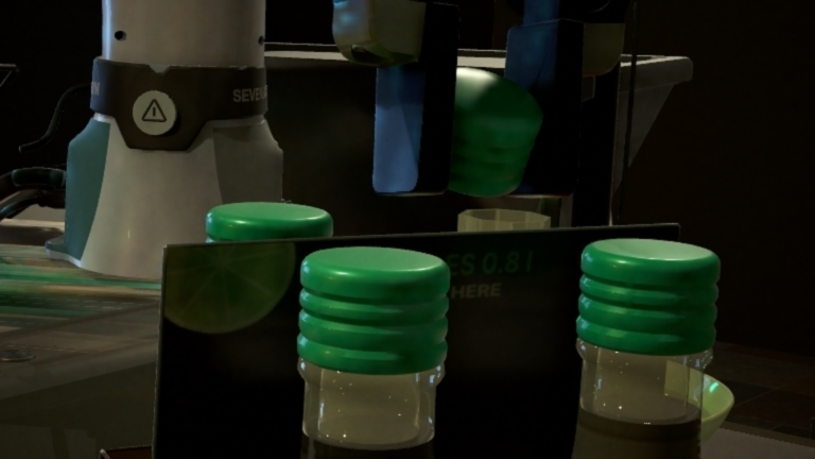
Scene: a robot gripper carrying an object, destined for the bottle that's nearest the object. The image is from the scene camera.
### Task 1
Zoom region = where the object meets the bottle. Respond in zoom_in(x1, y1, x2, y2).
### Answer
zoom_in(330, 30, 650, 350)
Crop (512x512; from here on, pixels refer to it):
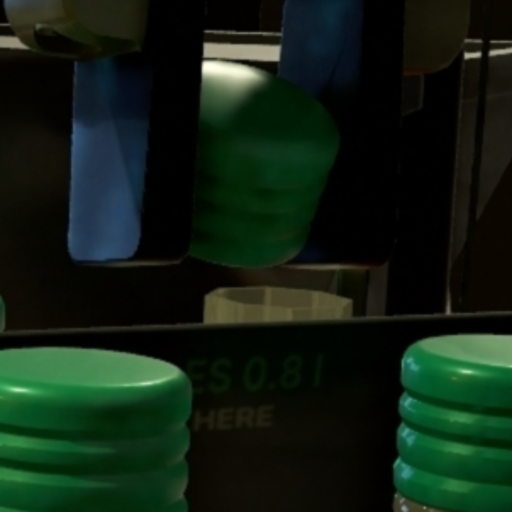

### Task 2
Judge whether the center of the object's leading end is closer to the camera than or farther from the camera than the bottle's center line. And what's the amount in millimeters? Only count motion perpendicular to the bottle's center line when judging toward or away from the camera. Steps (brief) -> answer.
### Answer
Lower end at [211, 217], bottle at [279, 297]
Gap along the axis ≈ 11.4 mm
Pushed straight on, it lands at [206, 303]
Its miss has a component of 9.7 px closer to the camera
Scale that way ≈ 1.09 px/mm
Offset = 9.7 / 1.09 = 8.9 mm
Final answer: 8.9 mm closer

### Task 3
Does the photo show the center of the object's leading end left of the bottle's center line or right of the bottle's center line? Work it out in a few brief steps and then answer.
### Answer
Lower end at [211, 217], bottle at [279, 297]
Gap along the axis ≈ 11.4 mm
Pushed straight on, it lands at [206, 303]
Its miss has a component of 72.2 px left
Scale that way ≈ 7.42 px/mm
Offset = 72.2 / 7.42 = 9.7 mm
Final answer: left

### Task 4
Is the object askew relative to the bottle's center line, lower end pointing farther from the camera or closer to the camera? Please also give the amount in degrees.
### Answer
21° farther

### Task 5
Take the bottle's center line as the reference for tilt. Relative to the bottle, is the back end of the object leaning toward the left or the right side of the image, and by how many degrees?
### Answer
Toward the right side, 14 degrees

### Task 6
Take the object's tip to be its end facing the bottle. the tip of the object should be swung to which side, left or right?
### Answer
right

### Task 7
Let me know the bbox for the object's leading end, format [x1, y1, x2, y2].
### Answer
[117, 167, 303, 271]
